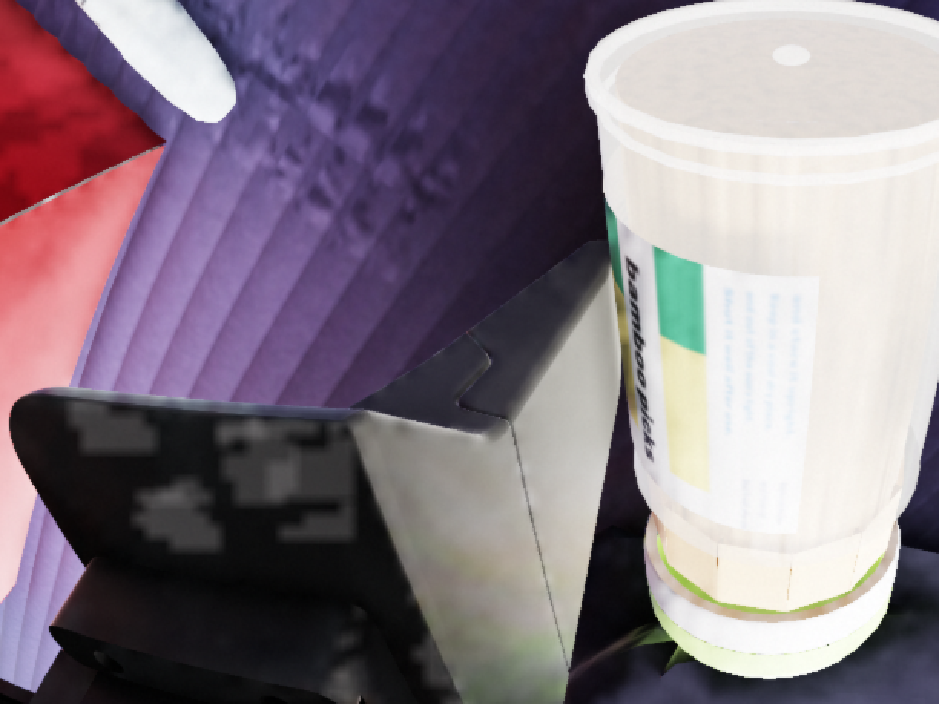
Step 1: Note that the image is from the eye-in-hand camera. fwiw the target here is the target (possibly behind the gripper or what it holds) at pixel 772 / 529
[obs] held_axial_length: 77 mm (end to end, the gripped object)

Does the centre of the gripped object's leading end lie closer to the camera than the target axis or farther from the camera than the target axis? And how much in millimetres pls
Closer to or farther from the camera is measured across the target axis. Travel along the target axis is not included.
Closer, 5.3 mm
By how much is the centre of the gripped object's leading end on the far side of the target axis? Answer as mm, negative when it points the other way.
-5.3
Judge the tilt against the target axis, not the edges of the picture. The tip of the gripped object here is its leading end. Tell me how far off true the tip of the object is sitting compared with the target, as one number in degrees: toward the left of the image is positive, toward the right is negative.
2°
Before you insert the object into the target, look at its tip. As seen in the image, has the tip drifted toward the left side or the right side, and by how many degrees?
The left side, 2 degrees
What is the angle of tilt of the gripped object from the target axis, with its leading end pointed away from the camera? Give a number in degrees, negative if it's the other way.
12
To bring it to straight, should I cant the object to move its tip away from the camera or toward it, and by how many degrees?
Tip toward the camera, 12°
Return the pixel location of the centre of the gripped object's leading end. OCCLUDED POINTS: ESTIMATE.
(773, 509)
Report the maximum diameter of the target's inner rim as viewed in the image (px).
229 px
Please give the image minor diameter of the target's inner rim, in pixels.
150 px
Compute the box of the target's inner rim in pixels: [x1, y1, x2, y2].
[657, 461, 886, 612]
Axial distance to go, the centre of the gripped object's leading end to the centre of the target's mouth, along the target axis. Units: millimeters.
9.4 mm
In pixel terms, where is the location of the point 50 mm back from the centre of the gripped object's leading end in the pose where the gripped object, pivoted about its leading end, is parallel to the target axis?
(775, 223)
